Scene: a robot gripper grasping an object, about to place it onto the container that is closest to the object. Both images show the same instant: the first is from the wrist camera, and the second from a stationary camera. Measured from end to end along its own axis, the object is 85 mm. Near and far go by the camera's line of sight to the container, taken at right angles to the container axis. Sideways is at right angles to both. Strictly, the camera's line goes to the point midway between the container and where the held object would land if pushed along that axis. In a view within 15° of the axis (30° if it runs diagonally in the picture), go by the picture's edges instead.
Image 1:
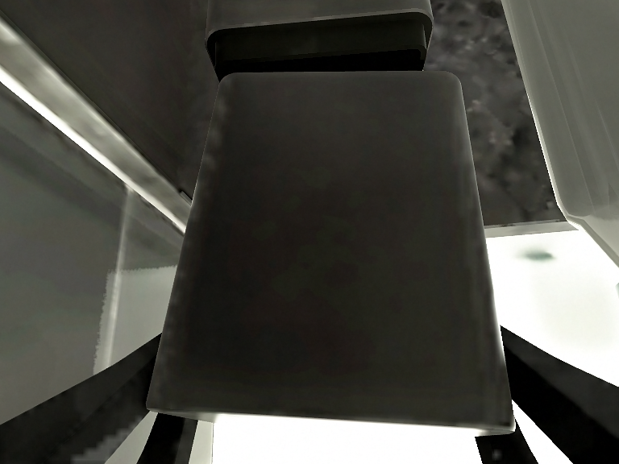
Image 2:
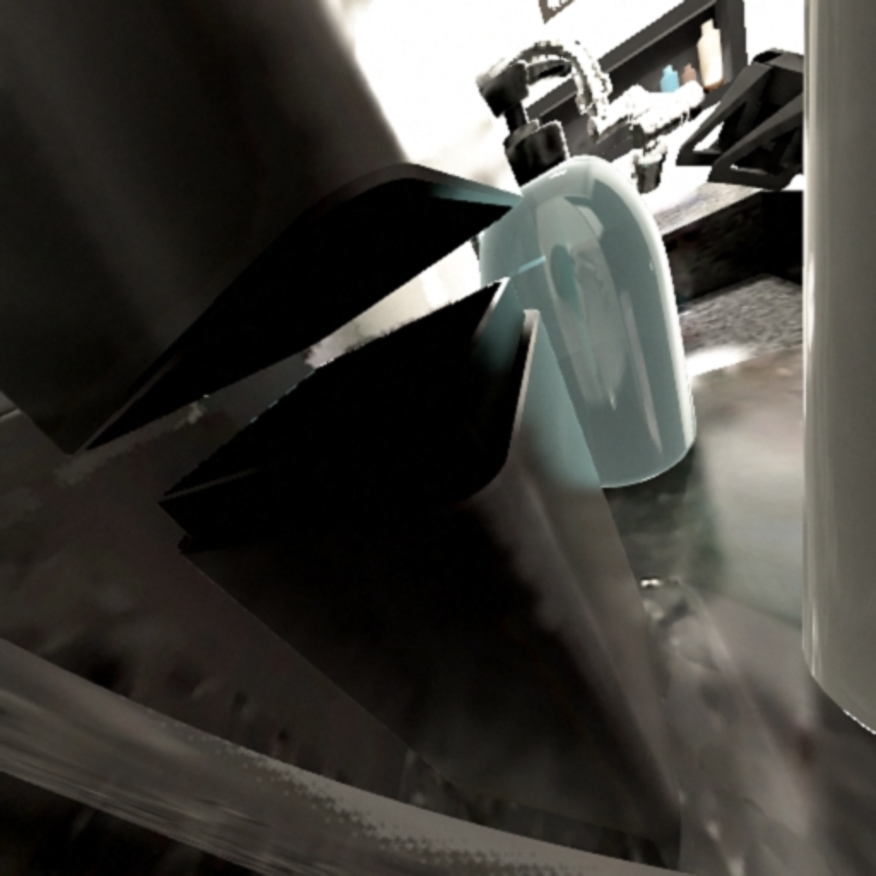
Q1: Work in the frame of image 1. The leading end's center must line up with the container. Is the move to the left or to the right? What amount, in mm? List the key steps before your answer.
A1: Leading end at [337, 150], container at [323, 119]
Gap along the axis ≈ 11.9 mm
Pushed straight on, it lands at [335, 121]
Its miss has a component of 11.7 px to the right
Scale that way ≈ 2.87 px/mm
Offset = 11.7 / 2.87 = 4.1 mm
Answer: left, 4.1 mm
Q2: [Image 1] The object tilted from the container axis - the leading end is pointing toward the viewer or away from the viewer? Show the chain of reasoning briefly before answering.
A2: Leading end at [337, 150]
50 mm back along its center line: [332, 290]
If it were straight, that would be at [347, 295]
The difference has a component of 4.3 px toward the viewer
At about 0.8 px/mm, that's 4.3 / 0.8 = 5.4 mm
Its back end leans asin(5.4 / 50) = 6° that way, so its leading end points away from the viewer
Answer: away
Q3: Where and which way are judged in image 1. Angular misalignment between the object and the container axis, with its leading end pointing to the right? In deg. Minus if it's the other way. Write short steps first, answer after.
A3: Leading end at [337, 150]
50 mm back along its center line: [332, 290]
If it were straight, that would be at [347, 295]
The difference has a component of 14.6 px to the left
At about 3.49 px/mm, that's 14.6 / 3.49 = 4.2 mm
Its back end leans asin(4.2 / 50) = 5° that way, so its leading end points to the right
Answer: 5
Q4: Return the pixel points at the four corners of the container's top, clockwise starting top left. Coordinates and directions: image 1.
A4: [212, 59], [429, 42], [399, 160], [254, 169]
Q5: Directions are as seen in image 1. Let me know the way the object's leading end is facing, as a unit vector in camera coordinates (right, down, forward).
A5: [0.06, -0.88, 0.46]
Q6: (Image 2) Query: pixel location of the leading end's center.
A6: [325, 315]
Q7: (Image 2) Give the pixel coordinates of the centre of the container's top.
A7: [350, 376]
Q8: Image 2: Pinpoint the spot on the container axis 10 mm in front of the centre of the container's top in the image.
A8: [320, 331]
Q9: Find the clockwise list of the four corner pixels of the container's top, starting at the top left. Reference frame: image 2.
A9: [145, 506], [324, 362], [511, 274], [432, 421]
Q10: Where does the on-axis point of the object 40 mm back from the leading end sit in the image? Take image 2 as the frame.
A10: [162, 60]
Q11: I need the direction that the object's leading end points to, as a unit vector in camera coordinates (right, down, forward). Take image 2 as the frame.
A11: [0.49, 0.82, 0.30]
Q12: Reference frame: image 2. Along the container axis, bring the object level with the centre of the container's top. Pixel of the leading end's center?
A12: [362, 373]
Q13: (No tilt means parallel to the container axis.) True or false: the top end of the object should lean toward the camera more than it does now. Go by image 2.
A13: True
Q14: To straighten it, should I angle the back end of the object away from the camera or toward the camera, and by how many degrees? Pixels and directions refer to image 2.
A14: Toward the camera, 8 degrees
